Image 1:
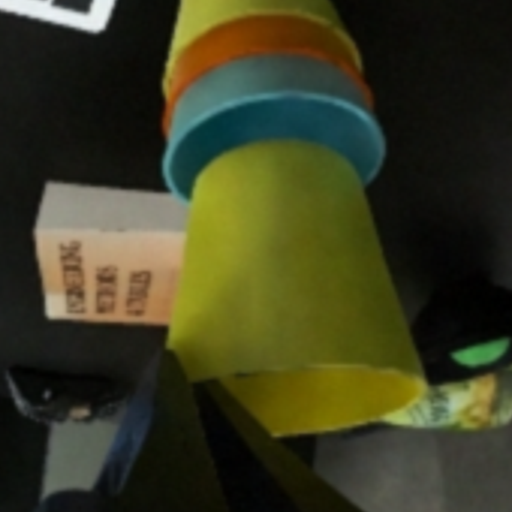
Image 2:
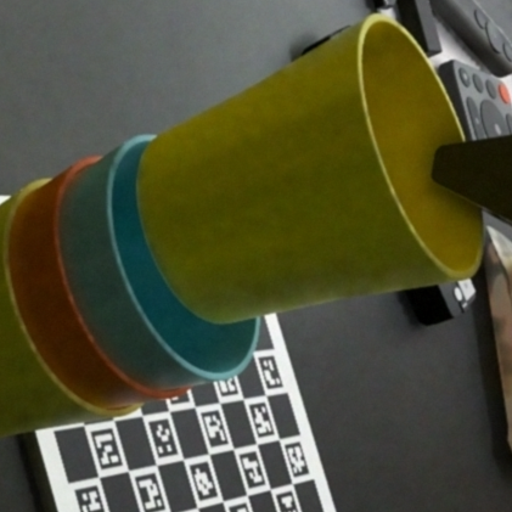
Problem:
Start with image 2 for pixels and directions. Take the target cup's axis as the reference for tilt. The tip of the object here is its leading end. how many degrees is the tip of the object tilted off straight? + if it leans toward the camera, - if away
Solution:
+3°
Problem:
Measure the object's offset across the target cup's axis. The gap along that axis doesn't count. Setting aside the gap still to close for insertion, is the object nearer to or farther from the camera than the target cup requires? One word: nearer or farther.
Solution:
nearer
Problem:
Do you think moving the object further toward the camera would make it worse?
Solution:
Yes
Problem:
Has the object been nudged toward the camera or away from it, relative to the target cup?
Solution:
Toward it
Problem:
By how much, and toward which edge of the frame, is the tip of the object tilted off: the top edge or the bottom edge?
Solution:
2° toward the top edge
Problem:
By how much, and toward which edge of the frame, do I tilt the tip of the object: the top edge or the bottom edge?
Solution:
2° toward the bottom edge
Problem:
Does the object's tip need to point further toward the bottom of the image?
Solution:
Yes
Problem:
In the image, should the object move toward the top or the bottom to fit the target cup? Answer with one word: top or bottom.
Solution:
bottom
